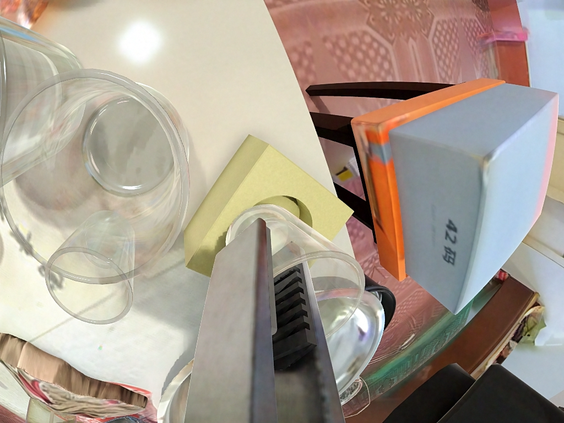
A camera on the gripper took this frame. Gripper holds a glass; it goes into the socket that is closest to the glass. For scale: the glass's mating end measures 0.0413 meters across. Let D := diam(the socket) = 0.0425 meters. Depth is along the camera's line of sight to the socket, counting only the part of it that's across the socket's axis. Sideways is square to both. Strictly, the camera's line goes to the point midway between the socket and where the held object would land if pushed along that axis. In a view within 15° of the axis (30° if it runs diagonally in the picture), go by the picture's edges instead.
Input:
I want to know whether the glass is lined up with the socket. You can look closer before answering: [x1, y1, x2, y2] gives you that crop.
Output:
[140, 110, 350, 320]
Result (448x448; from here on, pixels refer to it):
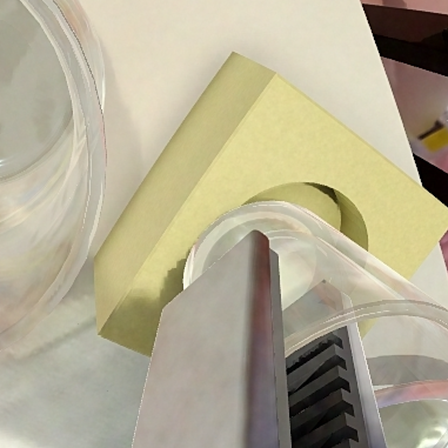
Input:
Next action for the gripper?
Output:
Move the glass 8 mm right and 5 mm away from the camera. Then guide it straight in.
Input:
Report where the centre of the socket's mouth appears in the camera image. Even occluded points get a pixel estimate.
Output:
(291, 262)
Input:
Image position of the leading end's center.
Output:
(260, 271)
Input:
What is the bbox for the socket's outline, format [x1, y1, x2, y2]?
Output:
[208, 182, 368, 333]
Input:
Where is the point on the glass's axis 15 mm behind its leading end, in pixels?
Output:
(280, 305)
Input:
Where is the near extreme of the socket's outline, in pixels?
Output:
(250, 197)
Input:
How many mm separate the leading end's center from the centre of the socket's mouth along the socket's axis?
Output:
3 mm
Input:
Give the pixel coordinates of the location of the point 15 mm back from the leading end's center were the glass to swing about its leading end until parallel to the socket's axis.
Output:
(280, 304)
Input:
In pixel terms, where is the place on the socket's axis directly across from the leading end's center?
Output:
(296, 269)
